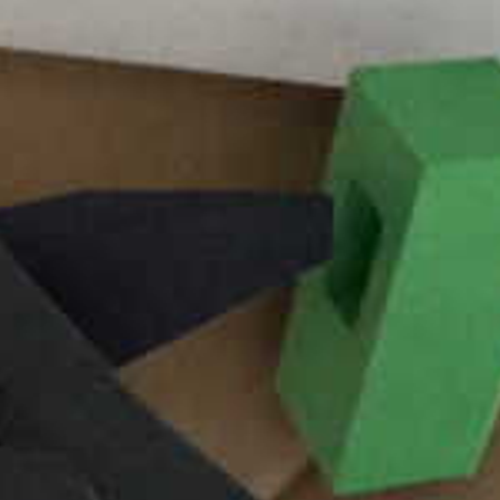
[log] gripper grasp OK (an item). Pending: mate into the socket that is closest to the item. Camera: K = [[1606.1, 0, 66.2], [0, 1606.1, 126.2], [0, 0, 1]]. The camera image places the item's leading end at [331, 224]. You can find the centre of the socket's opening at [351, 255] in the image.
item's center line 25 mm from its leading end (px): [113, 277]
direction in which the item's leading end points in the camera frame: [0.95, -0.21, 0.25]
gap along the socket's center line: 2.7 mm
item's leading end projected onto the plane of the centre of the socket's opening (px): [354, 221]

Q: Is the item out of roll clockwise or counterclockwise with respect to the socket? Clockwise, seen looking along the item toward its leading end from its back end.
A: counterclockwise

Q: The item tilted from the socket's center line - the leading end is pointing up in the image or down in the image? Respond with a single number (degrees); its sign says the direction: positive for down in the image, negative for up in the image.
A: -7.1

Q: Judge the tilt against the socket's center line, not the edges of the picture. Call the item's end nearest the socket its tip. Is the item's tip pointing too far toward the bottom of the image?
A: No

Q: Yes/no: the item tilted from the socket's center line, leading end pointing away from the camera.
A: no

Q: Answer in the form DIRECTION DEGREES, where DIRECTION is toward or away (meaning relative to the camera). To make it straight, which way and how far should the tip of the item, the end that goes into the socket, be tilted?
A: away 3.6

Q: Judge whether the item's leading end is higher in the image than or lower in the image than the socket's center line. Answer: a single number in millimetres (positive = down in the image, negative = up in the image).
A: -3.5

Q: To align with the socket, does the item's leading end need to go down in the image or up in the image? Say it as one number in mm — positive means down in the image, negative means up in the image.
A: +3.5

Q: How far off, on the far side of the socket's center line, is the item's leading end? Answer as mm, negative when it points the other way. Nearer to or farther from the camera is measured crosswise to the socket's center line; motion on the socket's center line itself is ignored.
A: -1.6

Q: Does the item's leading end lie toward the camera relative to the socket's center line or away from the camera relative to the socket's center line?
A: toward
